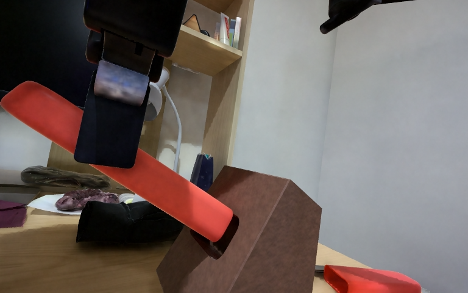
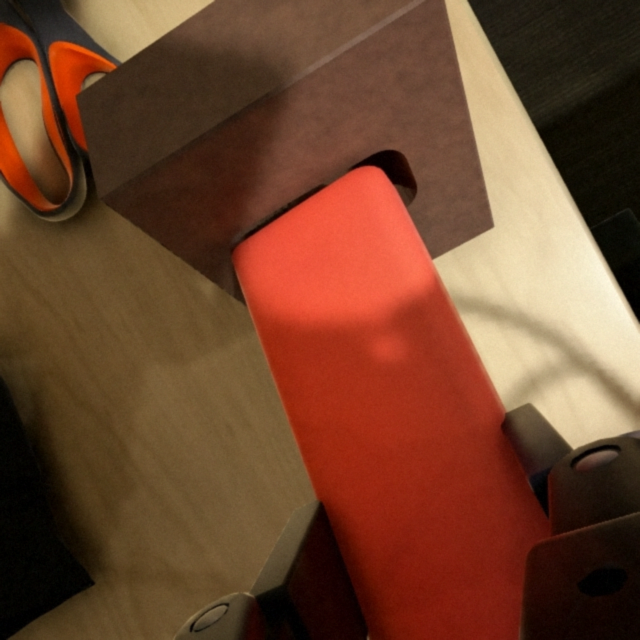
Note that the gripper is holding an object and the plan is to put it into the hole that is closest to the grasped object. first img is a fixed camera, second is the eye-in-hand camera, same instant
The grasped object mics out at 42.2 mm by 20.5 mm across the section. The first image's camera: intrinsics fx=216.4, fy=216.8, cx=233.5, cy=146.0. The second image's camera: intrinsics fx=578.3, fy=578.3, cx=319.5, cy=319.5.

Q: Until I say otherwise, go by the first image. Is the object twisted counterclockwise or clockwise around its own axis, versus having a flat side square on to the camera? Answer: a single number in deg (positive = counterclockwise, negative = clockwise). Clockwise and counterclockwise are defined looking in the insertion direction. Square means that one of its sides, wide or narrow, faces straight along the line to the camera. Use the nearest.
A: 3

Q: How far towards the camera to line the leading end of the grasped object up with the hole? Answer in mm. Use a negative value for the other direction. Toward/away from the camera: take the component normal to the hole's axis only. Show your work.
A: The first image: leading end at (210, 219), hole at (212, 226)
The second image: leading end at (314, 226), hole at (325, 220)
Let g be the gap along the axis, d the offset away from the first image's camera, and s the offset downward in the first image
s ≈ -2.9 mm
In the first image it looks 2.8 mm out along the axis: 0.85 g + 0.52 d + 0.01 s = 2.8
In the second image it looks -3.0 mm across the axis (right is positive): -0.98 d + 0.19 s = -3.0
Solving: g = 1.8 mm, d = 2.5 mm
Answer: 2.5

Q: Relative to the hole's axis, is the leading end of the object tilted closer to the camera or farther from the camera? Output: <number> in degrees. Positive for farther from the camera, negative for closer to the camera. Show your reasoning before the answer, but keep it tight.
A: If it were straight, the object would be seen about 60° from end-on
It's seen about 60° from end-on
Its tail end leans 60 - 60 = 0°
Answer: 0

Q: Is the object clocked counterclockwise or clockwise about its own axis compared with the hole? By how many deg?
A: 6 deg counterclockwise

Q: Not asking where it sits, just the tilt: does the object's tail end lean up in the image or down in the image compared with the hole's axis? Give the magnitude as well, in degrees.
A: 1 deg up

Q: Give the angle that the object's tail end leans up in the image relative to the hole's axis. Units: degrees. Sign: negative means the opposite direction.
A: 1

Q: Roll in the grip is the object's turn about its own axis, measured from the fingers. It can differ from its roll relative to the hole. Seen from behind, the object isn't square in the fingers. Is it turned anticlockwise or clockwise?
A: anticlockwise

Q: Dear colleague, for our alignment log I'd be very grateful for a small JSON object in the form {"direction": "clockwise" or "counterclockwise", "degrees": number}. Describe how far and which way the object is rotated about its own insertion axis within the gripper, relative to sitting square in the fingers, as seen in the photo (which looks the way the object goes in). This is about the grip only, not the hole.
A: {"direction": "counterclockwise", "degrees": 7}
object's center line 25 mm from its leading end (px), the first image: (179, 199)
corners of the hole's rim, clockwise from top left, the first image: (208, 198), (243, 219), (216, 265), (187, 231)
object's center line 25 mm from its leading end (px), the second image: (349, 310)
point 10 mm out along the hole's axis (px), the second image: (339, 251)
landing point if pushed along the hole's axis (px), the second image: (311, 221)
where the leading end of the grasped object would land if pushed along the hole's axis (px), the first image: (212, 220)

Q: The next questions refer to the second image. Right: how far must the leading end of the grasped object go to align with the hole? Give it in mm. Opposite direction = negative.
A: 3.1

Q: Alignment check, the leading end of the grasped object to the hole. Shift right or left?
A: right
